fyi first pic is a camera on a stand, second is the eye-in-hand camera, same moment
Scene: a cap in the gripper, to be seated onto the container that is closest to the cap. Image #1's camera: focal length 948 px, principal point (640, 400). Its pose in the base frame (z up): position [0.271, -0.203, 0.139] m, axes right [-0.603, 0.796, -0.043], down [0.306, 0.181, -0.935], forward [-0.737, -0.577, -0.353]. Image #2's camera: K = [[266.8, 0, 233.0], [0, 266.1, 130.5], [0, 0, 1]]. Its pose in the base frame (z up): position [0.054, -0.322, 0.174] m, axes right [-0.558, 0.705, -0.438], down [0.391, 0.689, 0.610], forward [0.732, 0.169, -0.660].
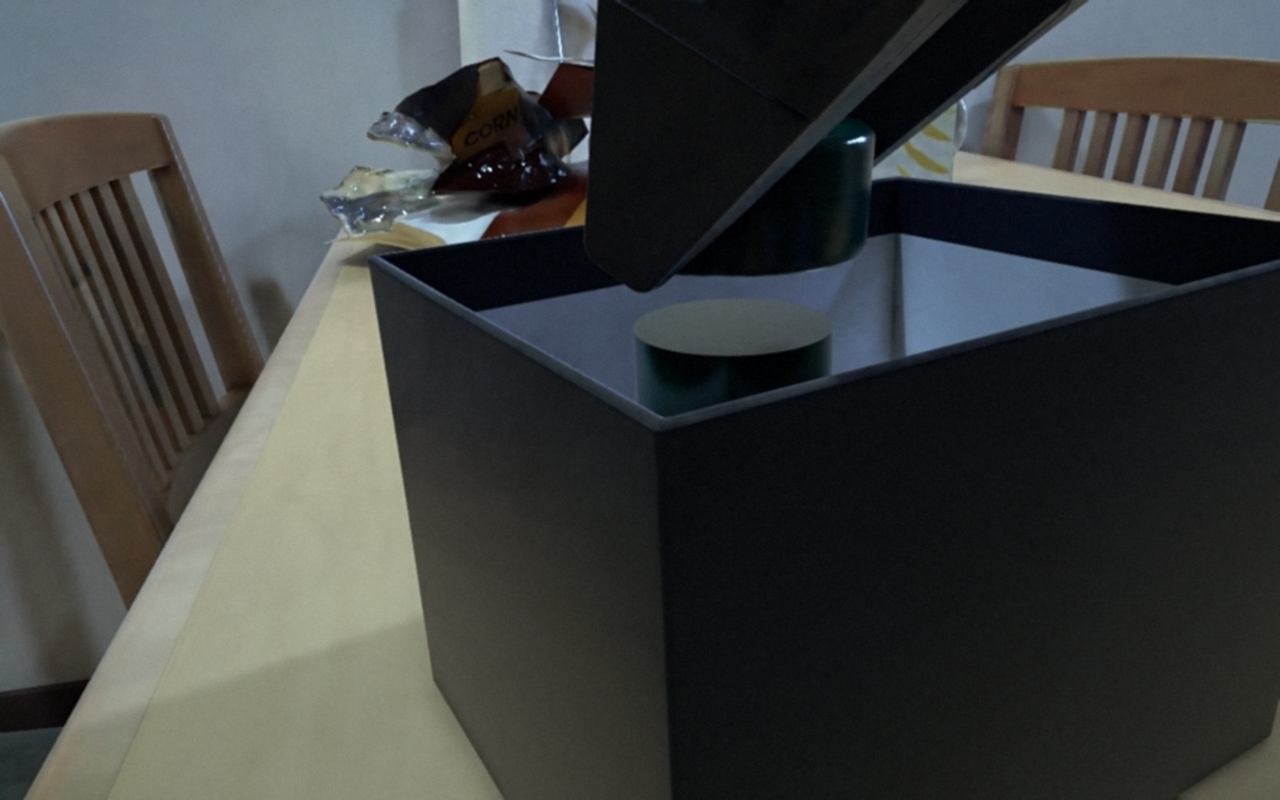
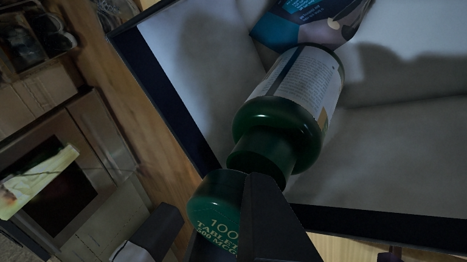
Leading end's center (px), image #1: (728, 248)
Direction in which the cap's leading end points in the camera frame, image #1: [0.02, 0.94, 0.35]
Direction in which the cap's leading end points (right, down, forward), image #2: [0.42, -0.61, 0.67]
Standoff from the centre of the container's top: 13 mm
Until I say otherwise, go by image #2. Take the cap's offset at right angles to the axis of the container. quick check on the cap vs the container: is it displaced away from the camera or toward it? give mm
away from the camera, 4 mm
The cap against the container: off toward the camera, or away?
away
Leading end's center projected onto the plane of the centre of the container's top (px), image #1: (729, 331)
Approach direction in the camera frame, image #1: [0.04, 0.93, 0.35]
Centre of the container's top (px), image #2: (254, 174)
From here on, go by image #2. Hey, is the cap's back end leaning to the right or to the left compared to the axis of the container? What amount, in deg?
Right, 1 degree
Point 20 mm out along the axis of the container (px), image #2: (236, 207)
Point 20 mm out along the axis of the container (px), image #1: (731, 193)
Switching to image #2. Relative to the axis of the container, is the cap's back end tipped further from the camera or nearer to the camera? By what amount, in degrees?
Nearer, 1 degree
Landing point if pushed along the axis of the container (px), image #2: (252, 178)
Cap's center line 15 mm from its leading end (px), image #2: (227, 226)
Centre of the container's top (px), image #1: (732, 324)
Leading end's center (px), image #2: (241, 198)
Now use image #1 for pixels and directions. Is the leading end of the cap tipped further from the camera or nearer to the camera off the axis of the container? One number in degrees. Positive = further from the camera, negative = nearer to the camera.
-1
